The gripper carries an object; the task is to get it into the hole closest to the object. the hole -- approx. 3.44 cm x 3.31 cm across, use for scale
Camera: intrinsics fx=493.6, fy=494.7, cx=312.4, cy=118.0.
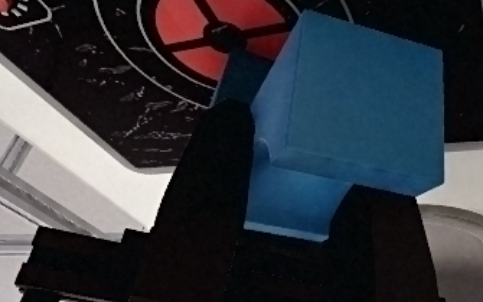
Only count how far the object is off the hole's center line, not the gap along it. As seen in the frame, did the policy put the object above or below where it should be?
Below

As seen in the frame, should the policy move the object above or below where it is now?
Above

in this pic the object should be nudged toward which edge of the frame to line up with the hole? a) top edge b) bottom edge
a

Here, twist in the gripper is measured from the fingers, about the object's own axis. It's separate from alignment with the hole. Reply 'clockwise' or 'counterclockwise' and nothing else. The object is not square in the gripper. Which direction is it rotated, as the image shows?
counterclockwise

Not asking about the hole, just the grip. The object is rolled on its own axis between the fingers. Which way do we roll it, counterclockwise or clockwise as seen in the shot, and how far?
Clockwise, 3°

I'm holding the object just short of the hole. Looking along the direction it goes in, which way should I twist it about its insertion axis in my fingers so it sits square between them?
Clockwise

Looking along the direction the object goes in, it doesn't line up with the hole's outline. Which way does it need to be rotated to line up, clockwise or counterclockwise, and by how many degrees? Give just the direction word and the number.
clockwise 5

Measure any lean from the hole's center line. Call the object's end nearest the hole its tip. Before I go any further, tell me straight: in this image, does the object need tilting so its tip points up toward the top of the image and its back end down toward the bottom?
No

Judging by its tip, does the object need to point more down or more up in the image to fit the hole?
down

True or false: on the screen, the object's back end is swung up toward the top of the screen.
False

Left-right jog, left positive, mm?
-1.1 mm

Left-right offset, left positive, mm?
1.1 mm

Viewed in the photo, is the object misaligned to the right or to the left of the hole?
Left
